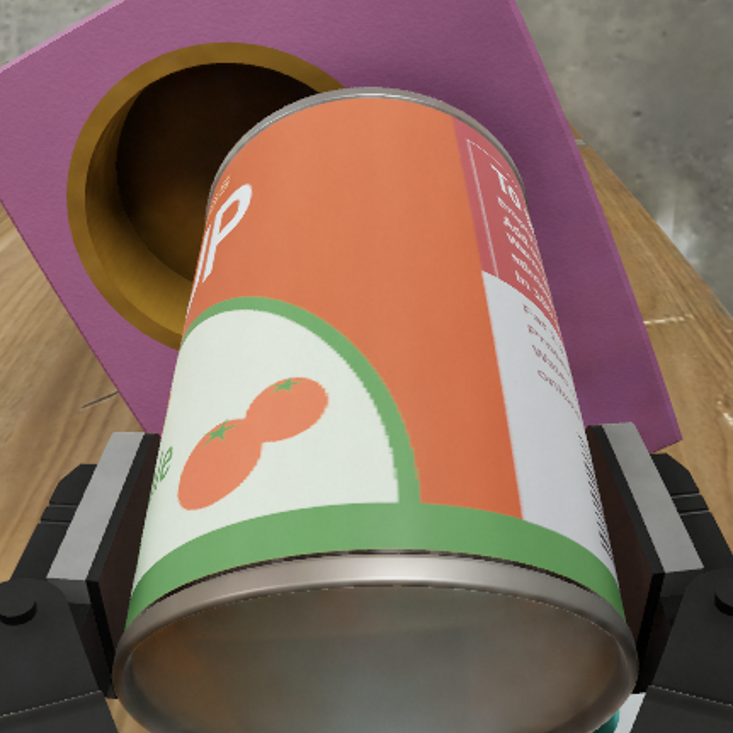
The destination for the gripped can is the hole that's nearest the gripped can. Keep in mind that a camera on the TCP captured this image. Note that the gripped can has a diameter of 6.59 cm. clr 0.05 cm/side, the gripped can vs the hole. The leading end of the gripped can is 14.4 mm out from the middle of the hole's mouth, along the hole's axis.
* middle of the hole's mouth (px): (230, 212)
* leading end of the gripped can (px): (367, 230)
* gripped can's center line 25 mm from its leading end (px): (369, 312)
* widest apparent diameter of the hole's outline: 298 px
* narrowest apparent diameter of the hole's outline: 279 px
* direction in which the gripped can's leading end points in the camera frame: [0.05, -0.59, 0.81]
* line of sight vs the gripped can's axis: 36°
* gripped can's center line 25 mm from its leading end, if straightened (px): (369, 279)
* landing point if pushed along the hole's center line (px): (366, 207)
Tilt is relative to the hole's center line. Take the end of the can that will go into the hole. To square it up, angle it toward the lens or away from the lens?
Away from the lens
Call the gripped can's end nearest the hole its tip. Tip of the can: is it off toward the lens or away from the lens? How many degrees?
Toward the lens, 16°
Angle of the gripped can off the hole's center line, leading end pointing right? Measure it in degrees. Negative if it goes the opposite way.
-4
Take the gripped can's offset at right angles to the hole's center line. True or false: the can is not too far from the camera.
True
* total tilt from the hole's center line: 16°
